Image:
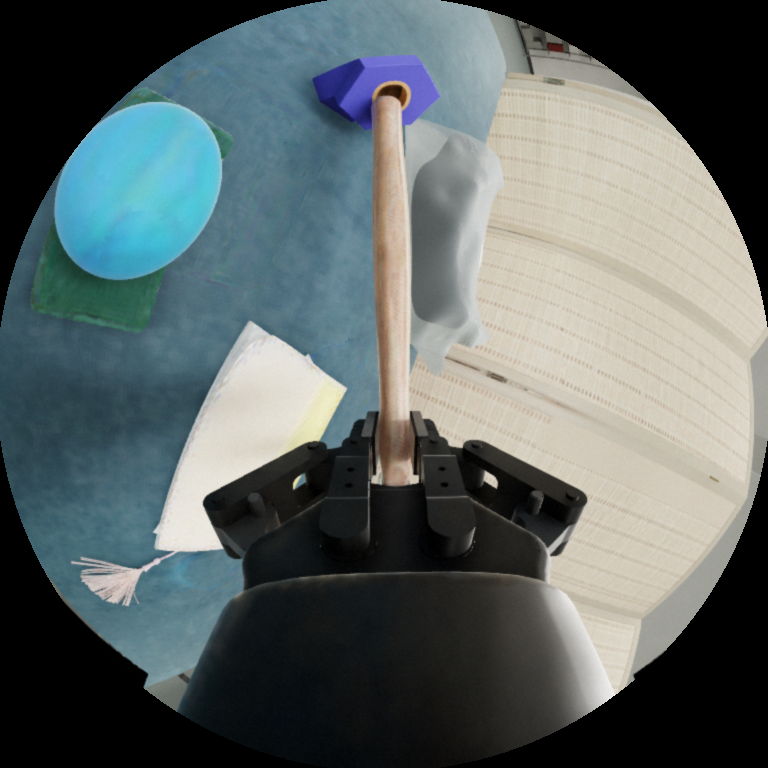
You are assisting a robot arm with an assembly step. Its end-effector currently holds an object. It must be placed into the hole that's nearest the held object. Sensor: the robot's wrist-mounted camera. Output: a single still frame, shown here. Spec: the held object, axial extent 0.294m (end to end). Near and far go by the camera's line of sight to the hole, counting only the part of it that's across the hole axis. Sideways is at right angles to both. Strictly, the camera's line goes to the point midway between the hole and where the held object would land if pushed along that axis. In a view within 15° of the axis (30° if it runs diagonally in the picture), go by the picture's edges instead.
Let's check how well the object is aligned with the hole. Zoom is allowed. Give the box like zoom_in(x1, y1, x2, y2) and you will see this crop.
zoom_in(350, 80, 480, 210)
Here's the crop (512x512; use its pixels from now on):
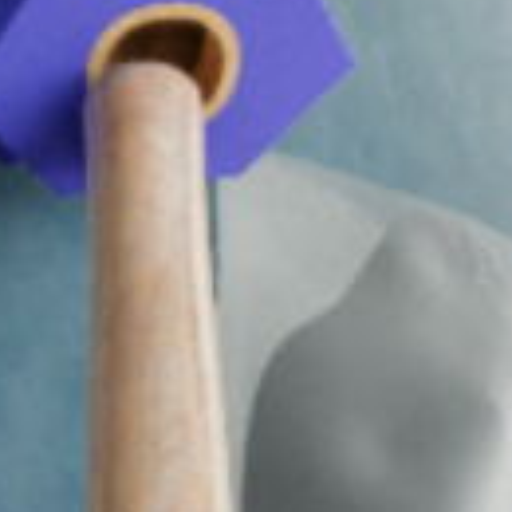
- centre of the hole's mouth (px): (163, 73)
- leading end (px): (142, 107)
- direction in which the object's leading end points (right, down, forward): [-0.02, -0.99, -0.14]
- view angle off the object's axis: 39°
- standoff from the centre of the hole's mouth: 2.3 mm
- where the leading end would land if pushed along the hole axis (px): (139, 101)
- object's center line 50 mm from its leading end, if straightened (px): (224, 271)
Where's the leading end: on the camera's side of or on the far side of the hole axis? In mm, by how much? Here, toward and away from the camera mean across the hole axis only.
far side, 4.9 mm
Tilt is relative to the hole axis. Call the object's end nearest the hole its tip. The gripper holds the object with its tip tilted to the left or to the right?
The tip is tilted to the right.
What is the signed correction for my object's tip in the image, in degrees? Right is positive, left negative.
-14°
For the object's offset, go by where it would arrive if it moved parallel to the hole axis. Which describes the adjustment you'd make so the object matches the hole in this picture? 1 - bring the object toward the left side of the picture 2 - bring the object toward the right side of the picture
2
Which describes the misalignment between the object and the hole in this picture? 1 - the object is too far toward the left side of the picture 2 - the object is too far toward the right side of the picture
1
